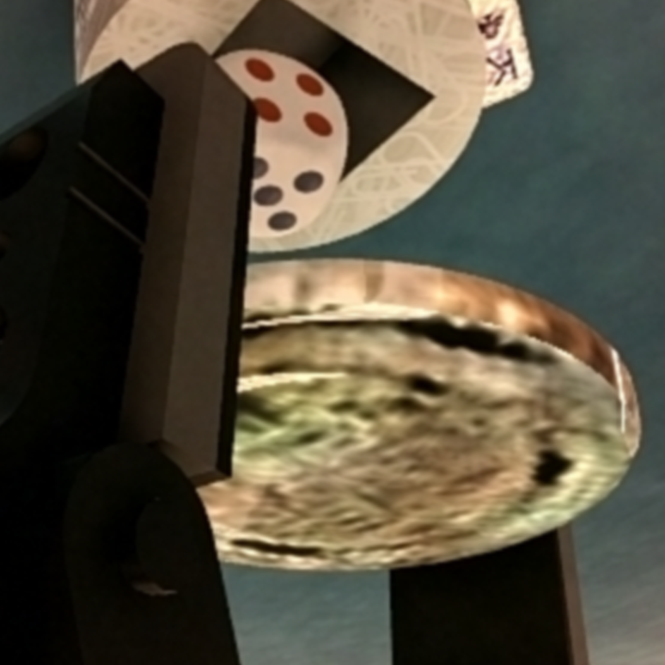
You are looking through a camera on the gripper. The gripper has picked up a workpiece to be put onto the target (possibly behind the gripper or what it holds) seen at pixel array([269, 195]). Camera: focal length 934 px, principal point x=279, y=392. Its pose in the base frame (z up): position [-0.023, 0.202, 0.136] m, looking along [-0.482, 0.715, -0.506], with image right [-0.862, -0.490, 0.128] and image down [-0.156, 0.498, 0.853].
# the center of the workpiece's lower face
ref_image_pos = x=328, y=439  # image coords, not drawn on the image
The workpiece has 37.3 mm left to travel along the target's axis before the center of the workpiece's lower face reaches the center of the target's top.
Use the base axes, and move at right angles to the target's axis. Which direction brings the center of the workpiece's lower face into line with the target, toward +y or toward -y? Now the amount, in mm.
+y, 4.0 mm

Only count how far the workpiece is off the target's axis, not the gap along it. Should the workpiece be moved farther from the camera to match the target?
Yes

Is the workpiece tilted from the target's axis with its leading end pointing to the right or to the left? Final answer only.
right

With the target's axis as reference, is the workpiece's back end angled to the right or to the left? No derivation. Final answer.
left

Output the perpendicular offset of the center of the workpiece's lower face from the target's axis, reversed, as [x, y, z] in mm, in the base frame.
[-0.4, 4.0, 0.0]
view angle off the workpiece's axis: 63 degrees
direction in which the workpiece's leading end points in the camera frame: [0.03, -0.87, 0.50]

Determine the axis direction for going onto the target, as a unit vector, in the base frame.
[0.00, 0.00, -1.00]

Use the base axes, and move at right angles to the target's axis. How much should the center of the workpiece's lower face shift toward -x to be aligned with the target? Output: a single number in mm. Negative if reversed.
0.4
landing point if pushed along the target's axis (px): x=281, y=173
